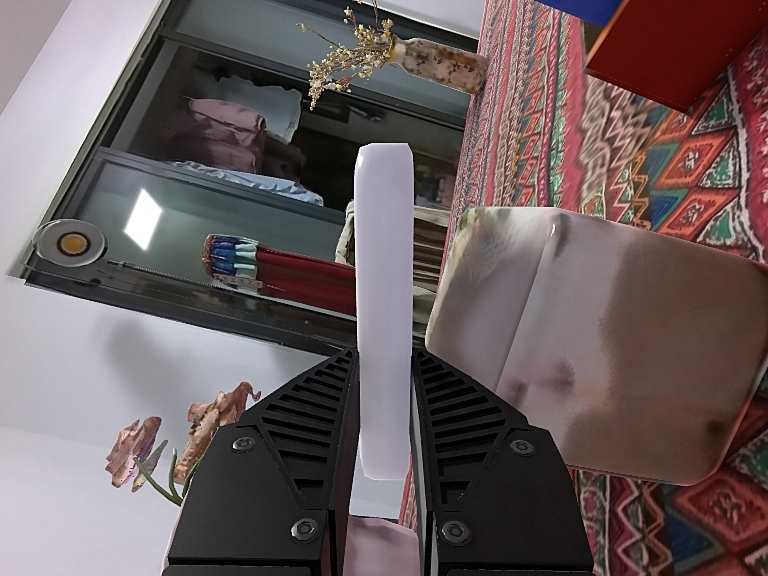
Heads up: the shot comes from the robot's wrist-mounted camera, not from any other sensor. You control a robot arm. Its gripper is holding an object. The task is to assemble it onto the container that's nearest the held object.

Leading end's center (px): (403, 259)
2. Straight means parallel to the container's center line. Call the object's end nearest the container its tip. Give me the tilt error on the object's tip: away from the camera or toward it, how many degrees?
Toward the camera, 5.3°
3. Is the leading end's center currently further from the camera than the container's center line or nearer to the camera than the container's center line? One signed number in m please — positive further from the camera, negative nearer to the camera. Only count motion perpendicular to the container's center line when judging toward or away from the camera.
-0.0172
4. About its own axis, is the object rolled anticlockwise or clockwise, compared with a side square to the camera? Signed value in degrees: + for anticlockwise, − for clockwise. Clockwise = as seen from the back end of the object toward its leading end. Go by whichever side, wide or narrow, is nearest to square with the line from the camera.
-10.3
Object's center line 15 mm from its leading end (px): (373, 259)
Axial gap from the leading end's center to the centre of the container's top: 0.0417 m
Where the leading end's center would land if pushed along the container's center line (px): (483, 280)
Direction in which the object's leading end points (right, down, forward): [1.00, -0.01, 0.00]
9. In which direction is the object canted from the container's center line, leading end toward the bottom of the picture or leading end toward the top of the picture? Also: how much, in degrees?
15.2° up
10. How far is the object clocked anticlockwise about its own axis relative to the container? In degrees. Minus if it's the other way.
-3.7
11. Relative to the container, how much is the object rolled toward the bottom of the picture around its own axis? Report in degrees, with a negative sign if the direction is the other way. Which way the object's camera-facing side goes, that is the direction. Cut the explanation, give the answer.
3.7
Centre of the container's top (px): (467, 298)
